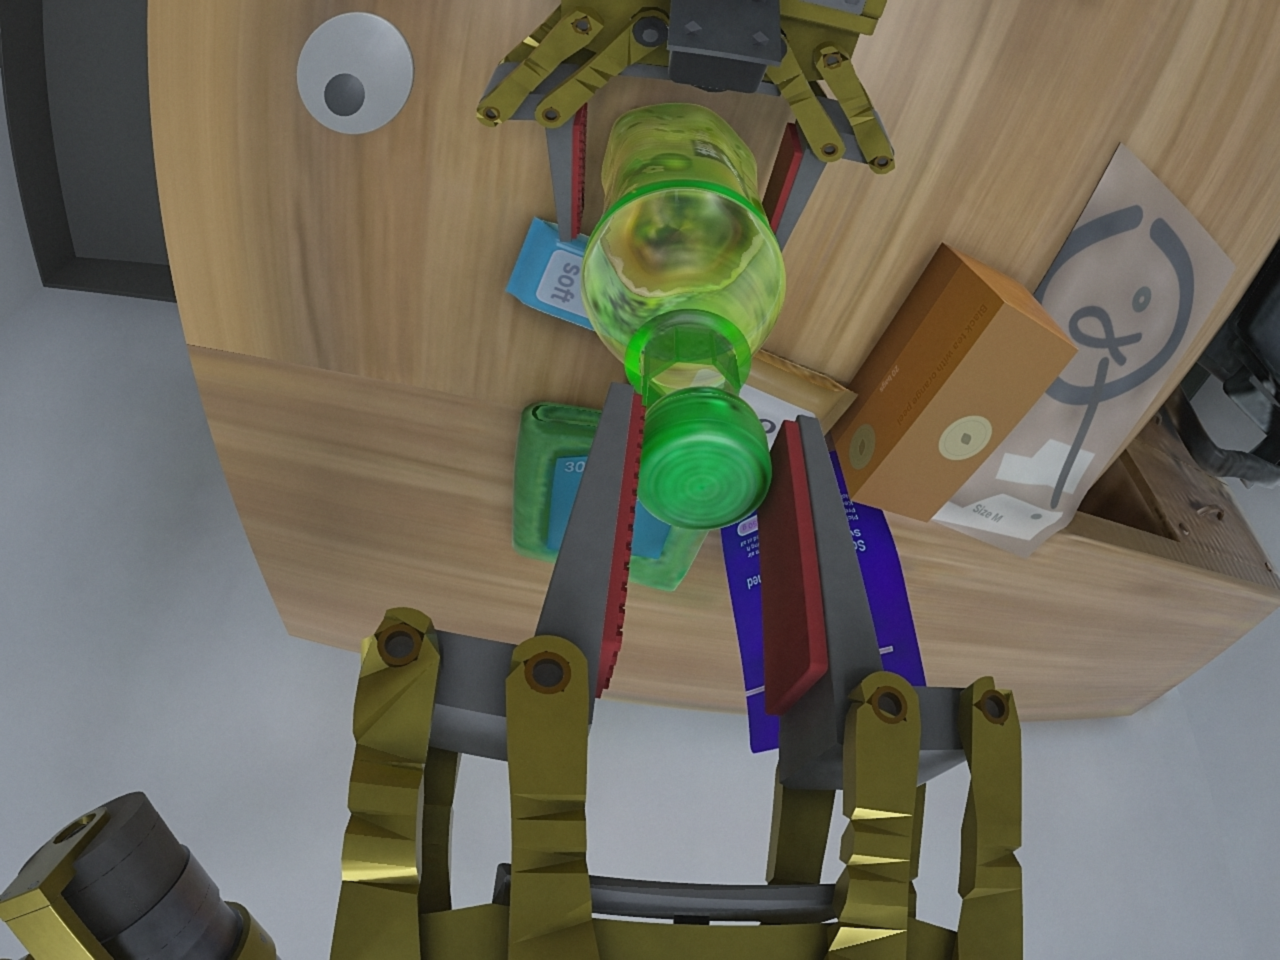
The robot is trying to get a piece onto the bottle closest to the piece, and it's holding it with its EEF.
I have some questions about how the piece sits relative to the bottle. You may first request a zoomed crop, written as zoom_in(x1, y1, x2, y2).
zoom_in(580, 310, 790, 520)
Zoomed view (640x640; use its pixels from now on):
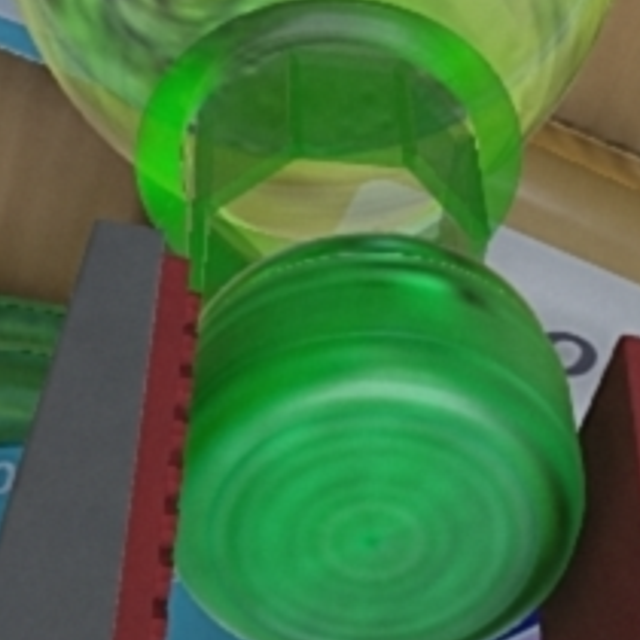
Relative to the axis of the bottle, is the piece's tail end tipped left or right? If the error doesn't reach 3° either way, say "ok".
ok
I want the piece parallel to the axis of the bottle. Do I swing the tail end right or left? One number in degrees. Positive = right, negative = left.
+1
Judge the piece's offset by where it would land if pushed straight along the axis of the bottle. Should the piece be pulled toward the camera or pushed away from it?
pulled
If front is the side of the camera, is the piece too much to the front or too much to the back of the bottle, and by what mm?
Too much to the back, 3.7 mm.
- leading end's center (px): [366, 386]
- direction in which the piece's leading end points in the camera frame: [0.05, -0.67, 0.74]
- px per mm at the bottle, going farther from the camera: 10.1
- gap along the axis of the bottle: 9.8 mm
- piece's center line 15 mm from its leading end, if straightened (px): [375, 532]
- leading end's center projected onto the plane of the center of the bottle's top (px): [361, 303]
